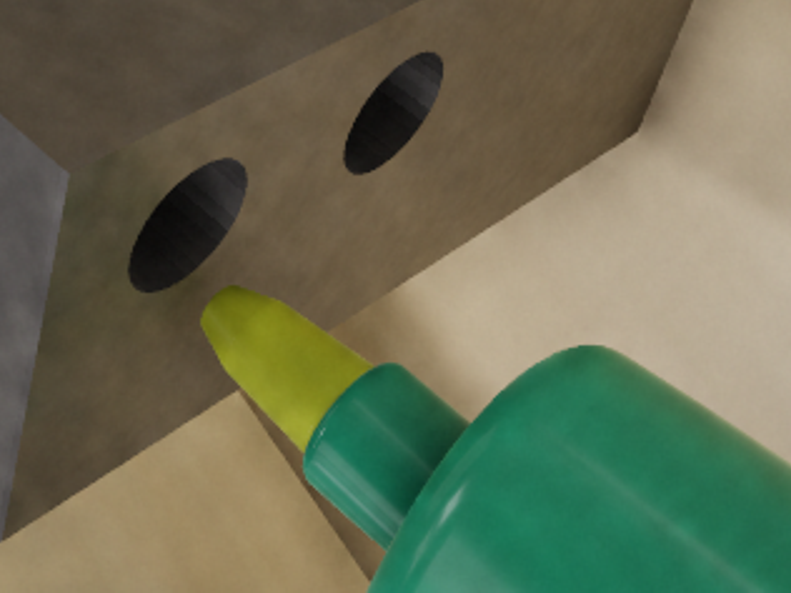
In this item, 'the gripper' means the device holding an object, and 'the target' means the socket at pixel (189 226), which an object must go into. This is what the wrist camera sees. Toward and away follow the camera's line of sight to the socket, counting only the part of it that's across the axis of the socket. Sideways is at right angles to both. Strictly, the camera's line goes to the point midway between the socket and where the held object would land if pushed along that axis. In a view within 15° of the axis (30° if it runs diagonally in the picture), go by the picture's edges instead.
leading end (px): (217, 304)
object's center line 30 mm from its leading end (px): (460, 514)
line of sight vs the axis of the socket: 64 degrees
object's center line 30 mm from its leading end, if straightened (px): (457, 513)
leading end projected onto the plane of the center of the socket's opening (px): (199, 289)
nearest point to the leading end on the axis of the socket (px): (207, 242)
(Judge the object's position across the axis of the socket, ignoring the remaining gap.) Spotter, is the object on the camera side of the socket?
No
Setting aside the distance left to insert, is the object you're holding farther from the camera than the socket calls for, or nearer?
Farther
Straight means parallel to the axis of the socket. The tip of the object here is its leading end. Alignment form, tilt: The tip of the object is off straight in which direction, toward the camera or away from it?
The tip is off straight by 3° toward the camera.
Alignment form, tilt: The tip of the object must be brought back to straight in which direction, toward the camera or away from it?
The tip must be brought back 3° away from the camera.
